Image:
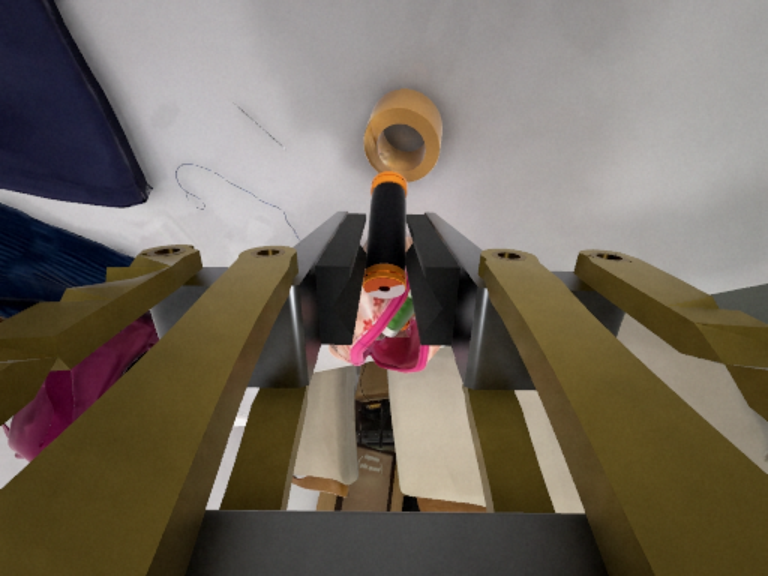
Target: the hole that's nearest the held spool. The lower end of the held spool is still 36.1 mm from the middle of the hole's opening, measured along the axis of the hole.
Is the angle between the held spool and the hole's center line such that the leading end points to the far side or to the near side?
Near side

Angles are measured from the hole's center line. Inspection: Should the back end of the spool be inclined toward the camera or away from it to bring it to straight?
The back end should be inclined 3.3° toward the camera.

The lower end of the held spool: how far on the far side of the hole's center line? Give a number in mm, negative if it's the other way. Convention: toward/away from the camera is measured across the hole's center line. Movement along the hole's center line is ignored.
-2.7

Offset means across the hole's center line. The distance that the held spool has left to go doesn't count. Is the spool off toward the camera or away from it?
toward

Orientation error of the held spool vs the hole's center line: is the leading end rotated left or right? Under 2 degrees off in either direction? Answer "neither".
Left

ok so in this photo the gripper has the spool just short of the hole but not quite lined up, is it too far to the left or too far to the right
too far to the left

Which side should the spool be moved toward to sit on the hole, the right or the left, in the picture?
right

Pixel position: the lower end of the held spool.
(389, 185)

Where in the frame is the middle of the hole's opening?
(401, 149)

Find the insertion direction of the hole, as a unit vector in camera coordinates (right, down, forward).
[0.17, -0.82, 0.55]

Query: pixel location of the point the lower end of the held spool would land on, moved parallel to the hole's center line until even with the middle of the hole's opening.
(399, 143)

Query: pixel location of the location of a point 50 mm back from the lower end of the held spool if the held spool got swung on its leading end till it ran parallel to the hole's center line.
(369, 263)
